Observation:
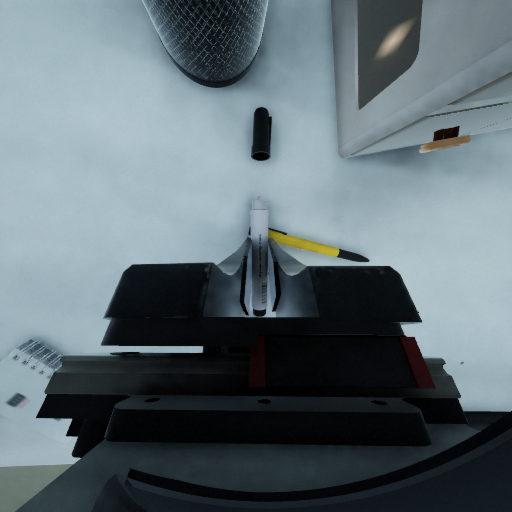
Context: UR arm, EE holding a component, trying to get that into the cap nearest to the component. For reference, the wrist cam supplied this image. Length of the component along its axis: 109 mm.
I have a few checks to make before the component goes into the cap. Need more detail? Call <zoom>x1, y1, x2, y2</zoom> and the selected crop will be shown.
<zoom>170, 110, 320, 260</zoom>
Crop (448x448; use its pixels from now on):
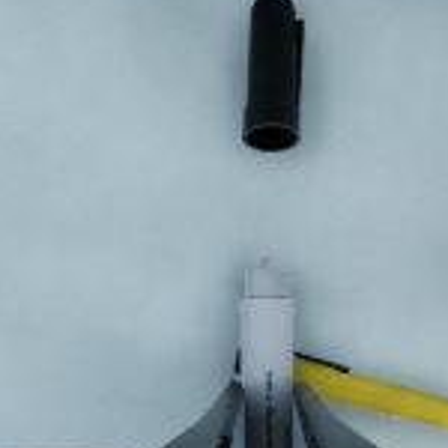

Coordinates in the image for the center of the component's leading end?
[268, 254]

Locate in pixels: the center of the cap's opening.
[271, 138]

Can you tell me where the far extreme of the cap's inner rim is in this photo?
[271, 150]

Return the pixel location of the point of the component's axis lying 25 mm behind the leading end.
[268, 342]

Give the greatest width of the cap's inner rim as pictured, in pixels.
50

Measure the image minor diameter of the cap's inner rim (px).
24

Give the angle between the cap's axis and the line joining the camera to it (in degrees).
66

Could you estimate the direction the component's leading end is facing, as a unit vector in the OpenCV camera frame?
[0.00, -0.99, -0.14]

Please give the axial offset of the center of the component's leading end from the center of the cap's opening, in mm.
31.2

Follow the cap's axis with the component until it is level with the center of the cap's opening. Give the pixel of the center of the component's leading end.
[269, 138]
